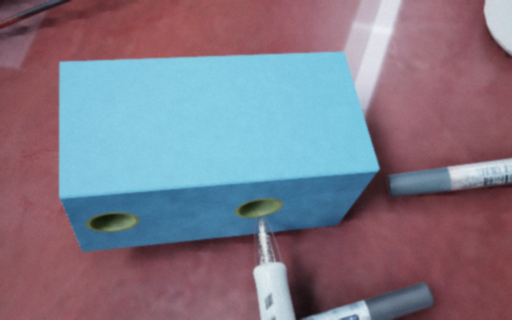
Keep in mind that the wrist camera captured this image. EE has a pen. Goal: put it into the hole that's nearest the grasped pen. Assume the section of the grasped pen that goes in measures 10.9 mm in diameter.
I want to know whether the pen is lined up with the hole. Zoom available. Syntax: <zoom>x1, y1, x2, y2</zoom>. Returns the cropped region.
<zoom>180, 140, 340, 300</zoom>
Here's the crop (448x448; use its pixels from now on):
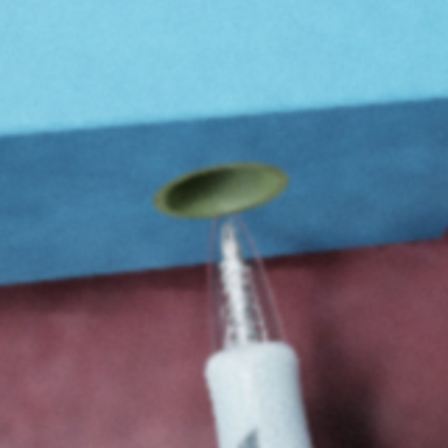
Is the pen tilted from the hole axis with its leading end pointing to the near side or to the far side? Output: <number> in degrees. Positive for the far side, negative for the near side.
-2
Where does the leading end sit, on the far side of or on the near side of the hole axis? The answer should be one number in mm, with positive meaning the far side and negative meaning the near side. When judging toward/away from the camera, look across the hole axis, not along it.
4.6
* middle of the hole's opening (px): [221, 191]
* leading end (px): [225, 214]
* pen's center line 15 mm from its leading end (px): [246, 335]
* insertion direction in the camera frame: [-0.16, -0.88, 0.45]
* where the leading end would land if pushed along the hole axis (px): [224, 205]
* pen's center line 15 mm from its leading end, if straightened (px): [247, 333]
